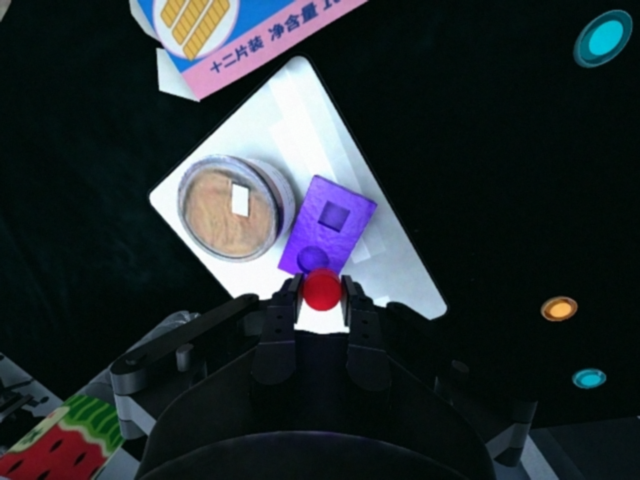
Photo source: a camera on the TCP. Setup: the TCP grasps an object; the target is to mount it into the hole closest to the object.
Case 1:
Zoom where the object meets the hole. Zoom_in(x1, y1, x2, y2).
zoom_in(270, 190, 380, 300)
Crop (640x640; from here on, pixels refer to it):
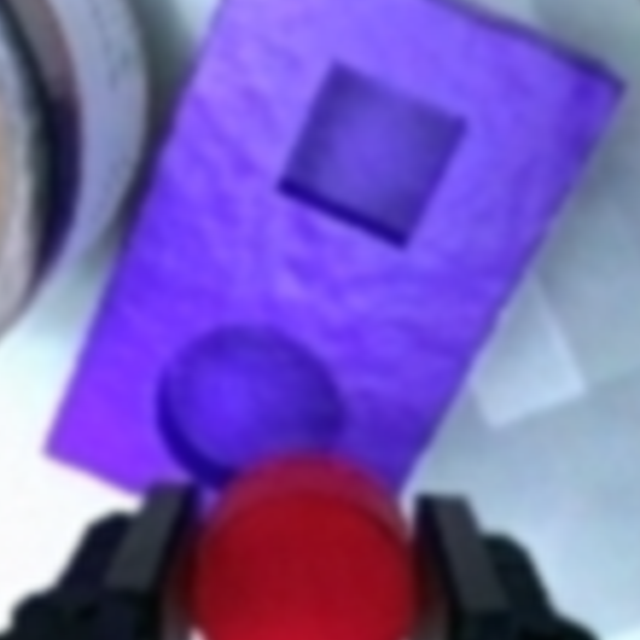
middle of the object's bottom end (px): (305, 556)
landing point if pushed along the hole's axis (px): (330, 434)
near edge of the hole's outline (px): (270, 328)
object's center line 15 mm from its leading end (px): (302, 605)
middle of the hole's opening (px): (247, 414)
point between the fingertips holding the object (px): (305, 573)
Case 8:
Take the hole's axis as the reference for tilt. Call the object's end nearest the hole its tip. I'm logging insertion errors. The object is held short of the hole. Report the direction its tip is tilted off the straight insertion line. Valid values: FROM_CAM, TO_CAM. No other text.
FROM_CAM
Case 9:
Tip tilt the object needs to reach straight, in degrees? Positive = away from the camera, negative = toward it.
-11°
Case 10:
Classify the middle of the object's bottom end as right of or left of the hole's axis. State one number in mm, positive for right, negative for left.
14.6
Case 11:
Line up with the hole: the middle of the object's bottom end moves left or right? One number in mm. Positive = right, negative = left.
-14.6
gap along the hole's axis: 37.1 mm
